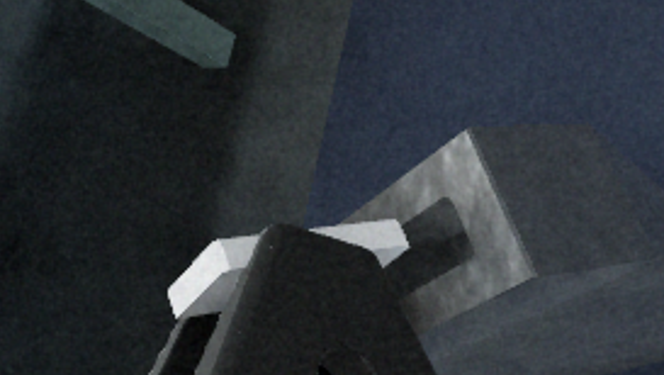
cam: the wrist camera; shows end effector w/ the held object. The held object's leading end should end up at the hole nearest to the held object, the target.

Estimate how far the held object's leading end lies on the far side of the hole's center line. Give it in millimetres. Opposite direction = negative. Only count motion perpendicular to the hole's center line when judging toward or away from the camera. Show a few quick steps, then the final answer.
Leading end at (375, 255), hole at (417, 251)
Gap along the axis ≈ 9.1 mm
Pushed straight in, it lands at (426, 248)
Its miss has a component of 9.5 px towards the camera
Scale that way ≈ 5.21 px/mm
Offset = 9.5 / 5.21 = 1.8 mm
So: -1.8
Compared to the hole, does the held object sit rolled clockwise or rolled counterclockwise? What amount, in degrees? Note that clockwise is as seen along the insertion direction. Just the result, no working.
Counterclockwise, 4°
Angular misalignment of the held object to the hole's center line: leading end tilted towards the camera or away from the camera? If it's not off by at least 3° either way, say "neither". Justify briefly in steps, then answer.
Leading end at (375, 255)
20 mm back along its center line: (249, 273)
If it were straight, that would be at (248, 270)
The difference has a component of 1.1 px towards the camera
At about 4.53 px/mm, that's 1.1 / 4.53 = 0.2 mm
Its rear end leans asin(0.2 / 20) = 1° that way, so its leading end points away from the camera
So: neither
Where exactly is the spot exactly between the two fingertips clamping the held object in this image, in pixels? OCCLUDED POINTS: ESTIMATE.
(285, 261)
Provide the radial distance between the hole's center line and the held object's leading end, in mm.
1.8 mm
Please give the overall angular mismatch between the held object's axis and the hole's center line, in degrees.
1°
